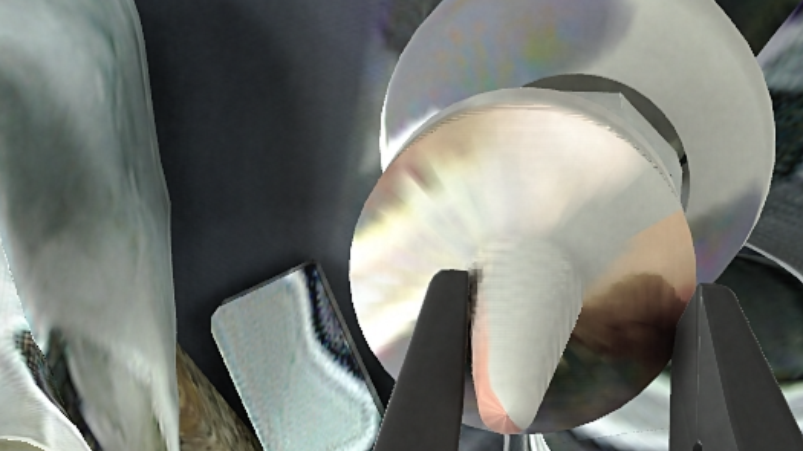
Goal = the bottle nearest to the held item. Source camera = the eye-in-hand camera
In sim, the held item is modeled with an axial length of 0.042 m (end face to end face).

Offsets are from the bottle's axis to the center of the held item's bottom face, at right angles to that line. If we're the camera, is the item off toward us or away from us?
toward us

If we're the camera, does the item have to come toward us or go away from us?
away from us

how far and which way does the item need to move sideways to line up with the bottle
5.9 mm right

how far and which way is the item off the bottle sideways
5.9 mm left

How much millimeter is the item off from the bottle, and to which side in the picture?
5.9 mm to the left
